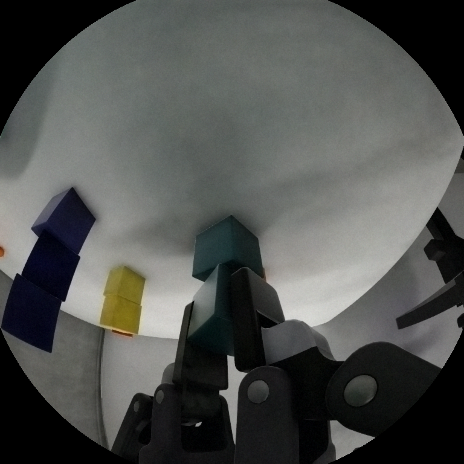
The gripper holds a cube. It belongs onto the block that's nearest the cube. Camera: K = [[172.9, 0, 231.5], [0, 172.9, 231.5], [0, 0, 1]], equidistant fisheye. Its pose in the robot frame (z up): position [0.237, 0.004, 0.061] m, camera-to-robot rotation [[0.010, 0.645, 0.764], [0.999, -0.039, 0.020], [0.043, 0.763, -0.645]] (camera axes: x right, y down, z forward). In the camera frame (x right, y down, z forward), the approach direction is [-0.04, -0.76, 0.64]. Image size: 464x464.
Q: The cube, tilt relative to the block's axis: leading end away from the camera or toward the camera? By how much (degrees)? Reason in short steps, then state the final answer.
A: If it were straight, the cube would be seen about 70° from end-on
It's seen about 47° from end-on
Its back end leans 70 - 47 = 23° toward the camera, so its leading end points away from the camera
Answer: Away, 23 degrees
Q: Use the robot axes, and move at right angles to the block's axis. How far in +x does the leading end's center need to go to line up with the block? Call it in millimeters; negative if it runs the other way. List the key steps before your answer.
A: Move right ≈ 0.1 mm, along [0.01, 1.00, 0.00]
Move away from the camera ≈ 0.0 mm, along [1.00, -0.01, 0.00]
x: 0.1 × 0.01 + 0.0 × 1.0 = 0.0 mm
Answer: 0.0
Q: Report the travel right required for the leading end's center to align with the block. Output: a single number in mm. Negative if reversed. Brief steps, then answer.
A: Leading end at (229, 292), block at (228, 278)
Gap along the axis ≈ 7.1 mm
Pushed straight on, it lands at (228, 278)
Its miss has a component of 0.1 px left
Scale that way ≈ 2.09 px/mm
Offset = 0.1 / 2.09 = 0.0 mm
Answer: 0.0
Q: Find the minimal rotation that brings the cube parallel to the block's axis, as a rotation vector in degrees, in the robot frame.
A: [-2, 23, 0]
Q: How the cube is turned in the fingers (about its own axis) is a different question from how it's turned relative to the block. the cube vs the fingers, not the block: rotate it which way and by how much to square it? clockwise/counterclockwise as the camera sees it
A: clockwise, 15°
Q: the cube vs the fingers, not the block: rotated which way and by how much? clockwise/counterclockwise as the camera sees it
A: counterclockwise, 15°
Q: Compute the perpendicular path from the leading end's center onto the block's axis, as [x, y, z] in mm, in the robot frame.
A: [0.0, 0.1, 0.0]
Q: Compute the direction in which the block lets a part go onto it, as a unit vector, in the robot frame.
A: [0.00, 0.00, -1.00]
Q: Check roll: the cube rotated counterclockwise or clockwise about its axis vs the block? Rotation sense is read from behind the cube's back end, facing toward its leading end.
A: Counterclockwise
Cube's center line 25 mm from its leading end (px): (229, 340)
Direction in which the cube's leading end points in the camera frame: [-0.01, -0.45, 0.89]
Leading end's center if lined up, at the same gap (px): (229, 292)
